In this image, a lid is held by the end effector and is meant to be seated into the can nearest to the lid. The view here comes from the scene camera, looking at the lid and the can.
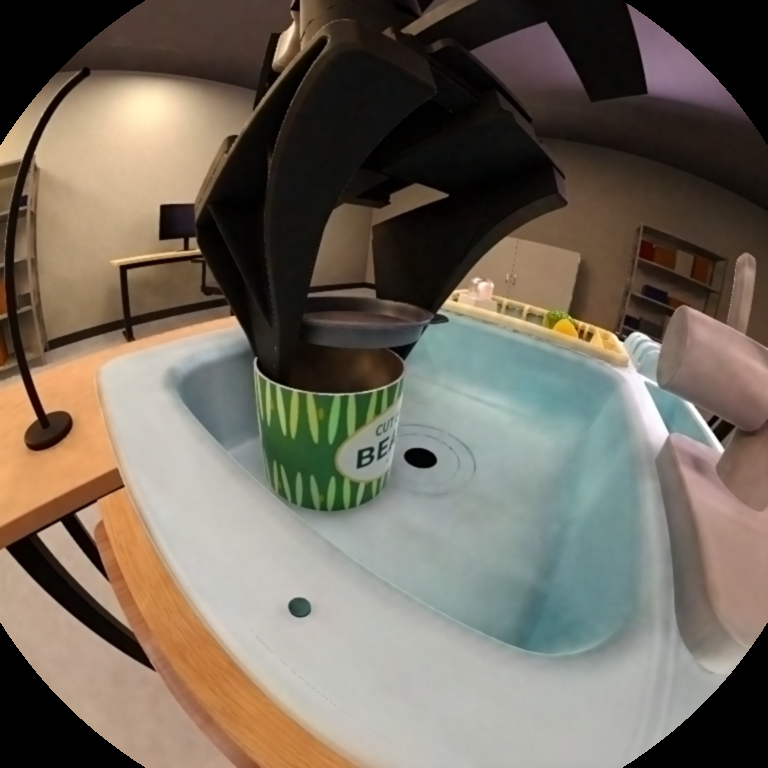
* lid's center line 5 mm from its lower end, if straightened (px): [353, 317]
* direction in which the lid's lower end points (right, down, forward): [-0.08, 0.92, 0.39]
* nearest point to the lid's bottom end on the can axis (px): [331, 333]
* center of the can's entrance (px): [330, 359]
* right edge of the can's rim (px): [403, 363]
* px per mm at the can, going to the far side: 0.9

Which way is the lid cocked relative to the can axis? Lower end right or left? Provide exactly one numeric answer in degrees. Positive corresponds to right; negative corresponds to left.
1
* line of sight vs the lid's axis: 77°
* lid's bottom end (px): [352, 328]

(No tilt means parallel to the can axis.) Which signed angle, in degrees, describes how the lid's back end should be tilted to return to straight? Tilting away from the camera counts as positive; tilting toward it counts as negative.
-3°

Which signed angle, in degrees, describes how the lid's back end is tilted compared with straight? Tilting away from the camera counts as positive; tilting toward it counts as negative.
+3°
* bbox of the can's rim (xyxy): [256, 336, 404, 393]
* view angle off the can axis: 68°

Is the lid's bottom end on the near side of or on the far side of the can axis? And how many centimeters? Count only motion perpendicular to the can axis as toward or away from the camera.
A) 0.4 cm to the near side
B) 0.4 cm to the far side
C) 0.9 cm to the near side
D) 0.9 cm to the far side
D

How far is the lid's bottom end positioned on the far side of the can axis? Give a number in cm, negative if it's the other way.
0.9
